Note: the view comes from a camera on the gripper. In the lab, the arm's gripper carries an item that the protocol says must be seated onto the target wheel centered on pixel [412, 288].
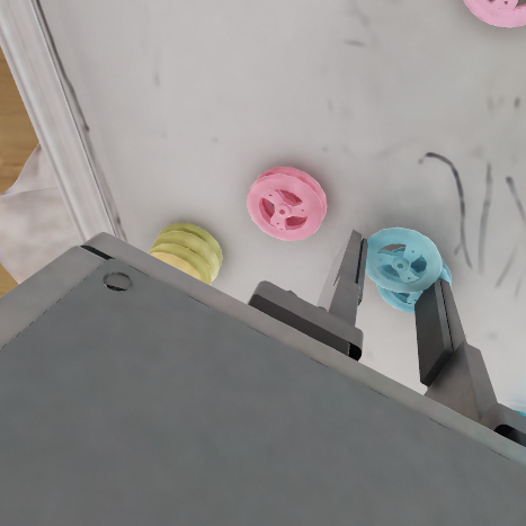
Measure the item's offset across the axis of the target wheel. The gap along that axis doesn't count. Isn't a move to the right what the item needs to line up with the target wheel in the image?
Yes
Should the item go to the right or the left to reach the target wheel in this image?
The right
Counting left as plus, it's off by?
6.3 mm
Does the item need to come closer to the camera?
No.
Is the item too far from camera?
No
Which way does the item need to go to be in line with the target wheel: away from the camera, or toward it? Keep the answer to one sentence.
It needs to go away from the camera.
